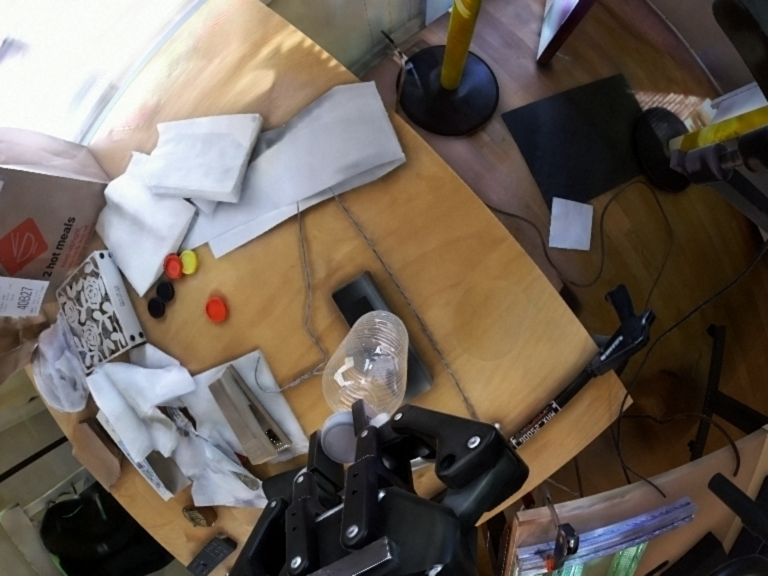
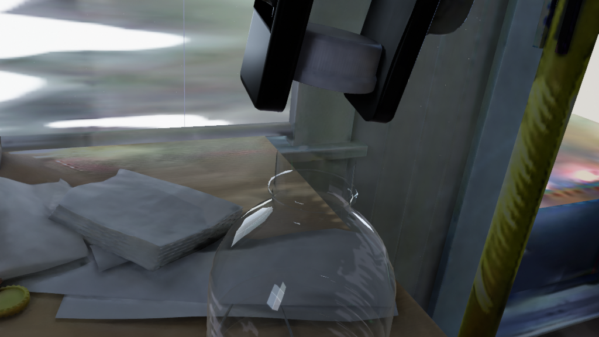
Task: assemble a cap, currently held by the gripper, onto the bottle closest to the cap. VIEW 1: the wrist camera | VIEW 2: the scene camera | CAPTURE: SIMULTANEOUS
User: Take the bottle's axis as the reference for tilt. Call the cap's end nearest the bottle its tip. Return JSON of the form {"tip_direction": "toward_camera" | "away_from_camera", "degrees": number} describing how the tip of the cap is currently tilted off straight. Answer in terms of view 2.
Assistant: {"tip_direction": "toward_camera", "degrees": 2}
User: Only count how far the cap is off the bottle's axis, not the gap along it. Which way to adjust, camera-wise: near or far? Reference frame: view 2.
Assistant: Far.
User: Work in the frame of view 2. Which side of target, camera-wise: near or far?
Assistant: Near.
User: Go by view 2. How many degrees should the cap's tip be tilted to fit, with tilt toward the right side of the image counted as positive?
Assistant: 7°
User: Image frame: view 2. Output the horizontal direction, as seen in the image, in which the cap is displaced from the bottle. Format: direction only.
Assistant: left
